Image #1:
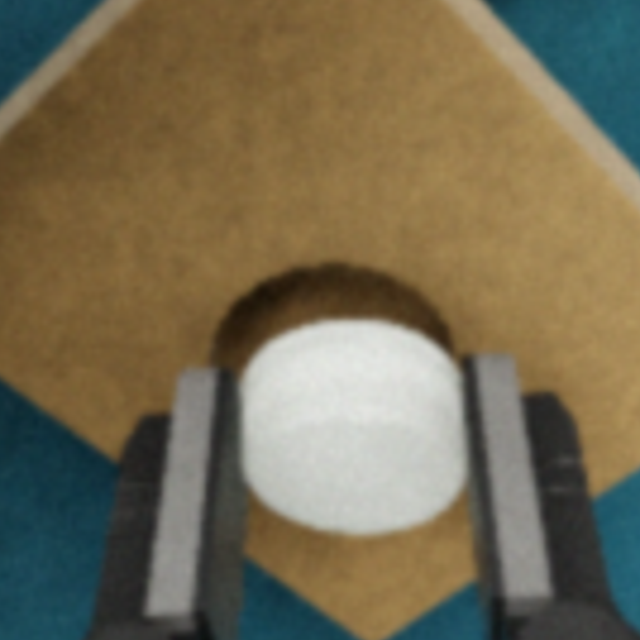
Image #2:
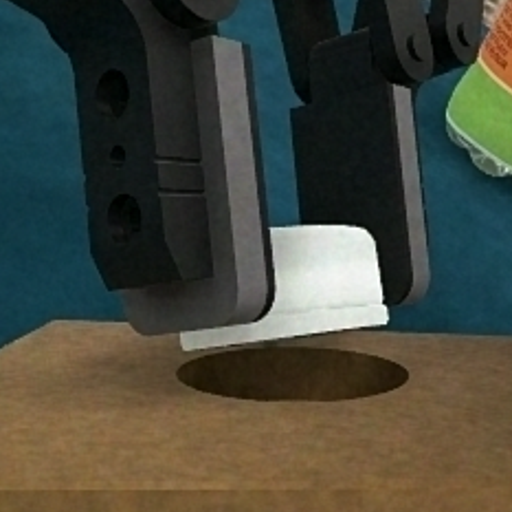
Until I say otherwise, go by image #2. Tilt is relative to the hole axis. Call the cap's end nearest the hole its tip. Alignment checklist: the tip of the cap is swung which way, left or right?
right

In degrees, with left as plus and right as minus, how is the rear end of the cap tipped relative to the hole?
+10.1°

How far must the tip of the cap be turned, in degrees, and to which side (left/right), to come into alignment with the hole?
10.1 degrees, left

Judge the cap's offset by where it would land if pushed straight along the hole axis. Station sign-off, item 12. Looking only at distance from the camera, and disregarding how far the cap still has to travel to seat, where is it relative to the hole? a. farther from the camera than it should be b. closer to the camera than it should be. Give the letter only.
b

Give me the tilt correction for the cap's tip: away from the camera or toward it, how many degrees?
Away from the camera, 11.4°

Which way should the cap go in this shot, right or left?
It should go right.
